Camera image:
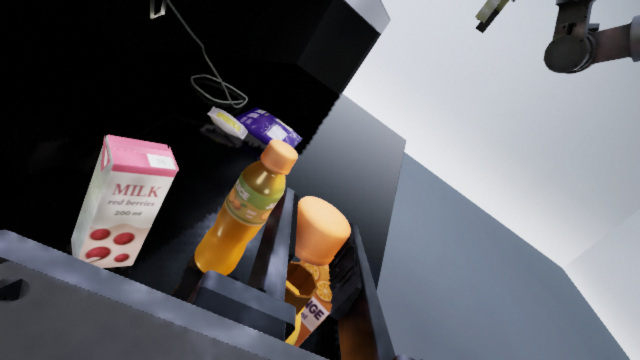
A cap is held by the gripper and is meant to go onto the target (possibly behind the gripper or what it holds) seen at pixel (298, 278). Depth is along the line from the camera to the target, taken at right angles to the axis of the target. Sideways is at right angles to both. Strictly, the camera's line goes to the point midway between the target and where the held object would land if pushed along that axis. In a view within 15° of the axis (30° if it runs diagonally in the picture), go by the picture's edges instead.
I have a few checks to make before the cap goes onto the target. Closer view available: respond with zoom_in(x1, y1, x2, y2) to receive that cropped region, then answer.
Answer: zoom_in(210, 170, 370, 330)
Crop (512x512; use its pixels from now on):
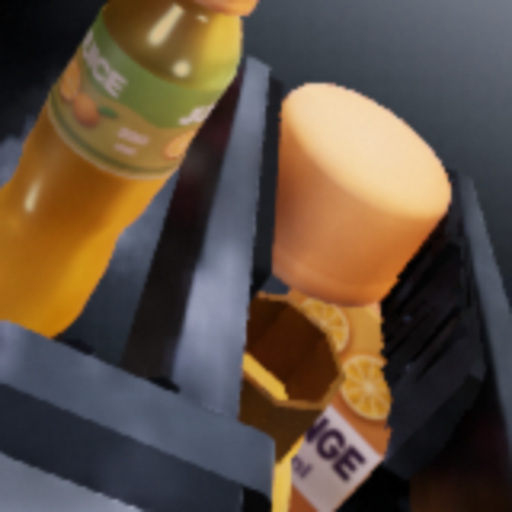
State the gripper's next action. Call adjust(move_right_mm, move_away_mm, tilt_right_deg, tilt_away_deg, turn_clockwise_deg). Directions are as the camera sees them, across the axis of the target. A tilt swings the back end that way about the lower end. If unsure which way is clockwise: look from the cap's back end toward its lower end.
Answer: adjust(8.5, 6.2, 2, -2, 0)
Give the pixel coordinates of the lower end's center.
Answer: (309, 231)
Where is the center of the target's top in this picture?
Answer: (283, 346)
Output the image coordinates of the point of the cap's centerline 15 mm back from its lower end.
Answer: (359, 163)
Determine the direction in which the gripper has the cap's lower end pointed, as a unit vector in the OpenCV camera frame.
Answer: [-0.52, 0.77, 0.36]
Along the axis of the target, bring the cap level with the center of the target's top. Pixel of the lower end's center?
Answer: (230, 332)
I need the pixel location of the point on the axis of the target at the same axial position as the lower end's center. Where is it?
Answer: (363, 248)
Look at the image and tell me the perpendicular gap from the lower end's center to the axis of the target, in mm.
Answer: 11 mm
